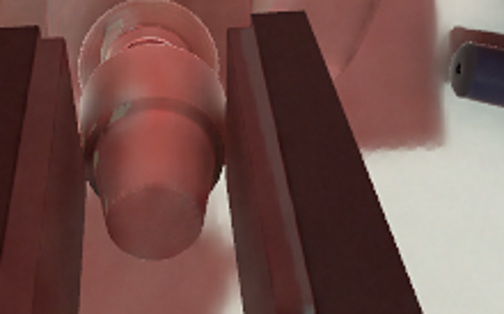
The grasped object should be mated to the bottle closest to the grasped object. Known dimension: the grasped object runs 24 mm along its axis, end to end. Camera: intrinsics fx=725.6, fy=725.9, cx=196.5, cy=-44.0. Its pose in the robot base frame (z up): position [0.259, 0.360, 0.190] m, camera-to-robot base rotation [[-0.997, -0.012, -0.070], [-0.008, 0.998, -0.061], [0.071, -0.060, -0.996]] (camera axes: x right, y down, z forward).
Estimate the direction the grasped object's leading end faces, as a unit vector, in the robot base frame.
[0.00, -0.37, -0.93]
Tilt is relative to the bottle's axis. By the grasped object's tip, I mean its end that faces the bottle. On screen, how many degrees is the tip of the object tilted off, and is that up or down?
21°, up
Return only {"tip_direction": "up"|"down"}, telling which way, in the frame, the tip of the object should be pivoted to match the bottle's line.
{"tip_direction": "down"}
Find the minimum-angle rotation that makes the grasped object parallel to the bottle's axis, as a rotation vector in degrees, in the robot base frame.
[21, 0, 0]
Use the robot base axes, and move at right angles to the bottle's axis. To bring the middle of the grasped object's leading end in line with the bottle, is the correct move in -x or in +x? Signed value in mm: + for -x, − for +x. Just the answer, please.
0
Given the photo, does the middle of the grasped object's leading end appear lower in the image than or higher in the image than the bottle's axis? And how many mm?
0 mm
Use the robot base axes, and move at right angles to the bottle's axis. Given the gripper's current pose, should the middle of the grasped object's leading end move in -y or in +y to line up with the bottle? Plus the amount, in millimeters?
0 mm
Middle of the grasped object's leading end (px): (153, 108)
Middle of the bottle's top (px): (149, 78)
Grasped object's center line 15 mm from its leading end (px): (154, 173)
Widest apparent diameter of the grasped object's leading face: 146 px
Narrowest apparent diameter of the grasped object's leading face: 128 px
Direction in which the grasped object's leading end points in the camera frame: [-0.07, -0.31, 0.95]
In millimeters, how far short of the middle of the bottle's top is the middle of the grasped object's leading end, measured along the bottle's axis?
Hard to tell when looking along the axis: about 24 to 39 mm. A look from the side would settle it.
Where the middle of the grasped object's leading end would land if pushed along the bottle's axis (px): (151, 80)
